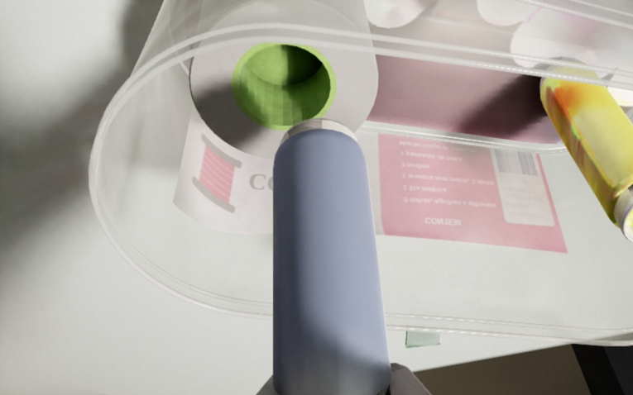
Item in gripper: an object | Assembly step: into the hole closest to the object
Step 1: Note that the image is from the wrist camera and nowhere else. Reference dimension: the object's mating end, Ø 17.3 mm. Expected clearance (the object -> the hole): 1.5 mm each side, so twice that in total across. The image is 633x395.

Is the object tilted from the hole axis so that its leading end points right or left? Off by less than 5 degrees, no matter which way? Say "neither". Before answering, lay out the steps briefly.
Leading end at [318, 146]
30 mm back along its center line: [330, 281]
If it were straight, that would be at [326, 264]
The difference has a component of 3.5 px right
At about 6.52 px/mm, that's 3.5 / 6.52 = 0.5 mm
Its rear end leans asin(0.5 / 30) = 1° that way, so its leading end points left
So: neither
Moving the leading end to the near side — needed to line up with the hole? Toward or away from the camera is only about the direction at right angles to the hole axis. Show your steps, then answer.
Leading end at [318, 146], hole at [284, 87]
Gap along the axis ≈ 25.4 mm
Pushed straight in, it lands at [313, 75]
Its miss has a component of 11.1 px to the near side
Scale that way ≈ 4.05 px/mm
Offset = 11.1 / 4.05 = 2.7 mm
So: No
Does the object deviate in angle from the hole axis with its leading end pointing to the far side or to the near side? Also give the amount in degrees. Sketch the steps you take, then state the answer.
If it were straight, the object would be seen about 37° from end-on
It's seen about 45° from end-on
Its rear end leans 45 - 37 = 8° to the far side, so its leading end points to the near side
So: Near side, 8 degrees
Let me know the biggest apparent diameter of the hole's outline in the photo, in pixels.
93 px
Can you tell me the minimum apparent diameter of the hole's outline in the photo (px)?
80 px
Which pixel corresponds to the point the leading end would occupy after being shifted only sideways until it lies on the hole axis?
[284, 159]
